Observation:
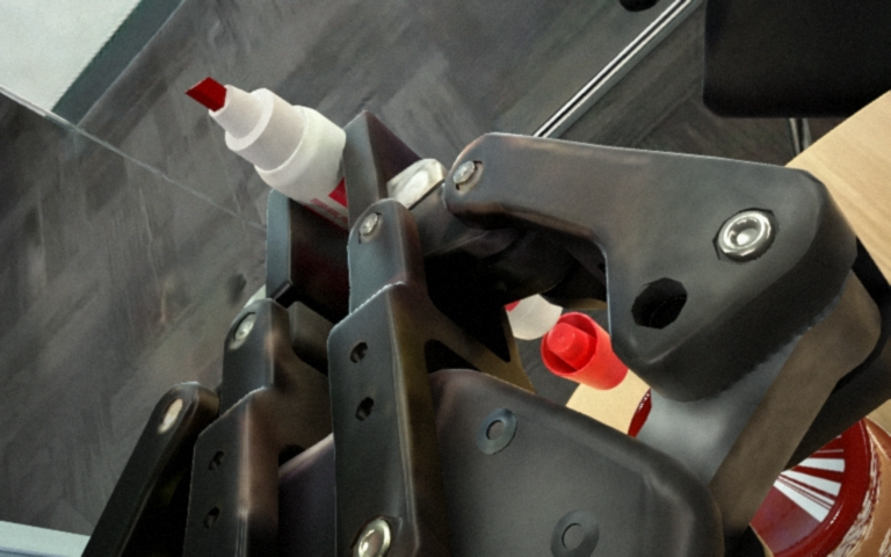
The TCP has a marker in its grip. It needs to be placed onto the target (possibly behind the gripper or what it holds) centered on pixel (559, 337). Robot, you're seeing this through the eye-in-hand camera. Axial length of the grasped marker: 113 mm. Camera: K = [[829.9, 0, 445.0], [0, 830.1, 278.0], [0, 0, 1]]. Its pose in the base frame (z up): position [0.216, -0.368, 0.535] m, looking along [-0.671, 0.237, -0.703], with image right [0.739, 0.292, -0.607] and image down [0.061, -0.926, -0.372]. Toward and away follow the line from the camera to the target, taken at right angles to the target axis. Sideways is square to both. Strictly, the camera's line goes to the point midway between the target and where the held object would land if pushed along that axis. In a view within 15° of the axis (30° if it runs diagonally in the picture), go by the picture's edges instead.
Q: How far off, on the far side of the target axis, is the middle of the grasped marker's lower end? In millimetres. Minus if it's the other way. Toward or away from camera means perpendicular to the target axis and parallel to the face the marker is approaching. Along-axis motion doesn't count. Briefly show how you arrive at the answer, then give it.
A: Leading end at (534, 308), target at (559, 337)
Gap along the axis ≈ 14.3 mm
Pushed straight on, it lands at (561, 326)
Its miss has a component of 4.6 px away from the camera
Scale that way ≈ 2.91 px/mm
Offset = 4.6 / 2.91 = 1.6 mm
Answer: 1.6
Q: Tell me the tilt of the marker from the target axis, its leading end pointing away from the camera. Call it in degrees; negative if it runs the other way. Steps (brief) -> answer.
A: If it were straight, the marker would be seen about 39° from end-on
It's seen about 38° from end-on
Its back end leans 39 - 38 = 1° towards the camera, so its leading end points away from the camera
Answer: 1
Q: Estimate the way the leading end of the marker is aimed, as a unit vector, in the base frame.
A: [-0.02, 0.00, -1.00]
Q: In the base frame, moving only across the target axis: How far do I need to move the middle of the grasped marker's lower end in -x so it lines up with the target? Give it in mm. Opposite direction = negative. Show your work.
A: Move down in the image ≈ 3.0 mm, along [-0.36, -0.93, 0.00]
Move away from the camera ≈ -1.6 mm, along [-0.93, 0.36, 0.00]
x: 3.0 × -0.36 + -1.6 × -0.93 = 0.4 mm
Answer: -0.4
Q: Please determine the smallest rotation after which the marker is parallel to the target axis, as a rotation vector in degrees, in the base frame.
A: [0, -1, 0]
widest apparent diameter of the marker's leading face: 68 px
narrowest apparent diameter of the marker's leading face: 53 px
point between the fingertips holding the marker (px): (349, 178)
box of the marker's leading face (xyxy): [505, 276, 564, 340]
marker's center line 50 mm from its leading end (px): (418, 231)
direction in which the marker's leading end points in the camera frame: [0.60, 0.37, 0.71]
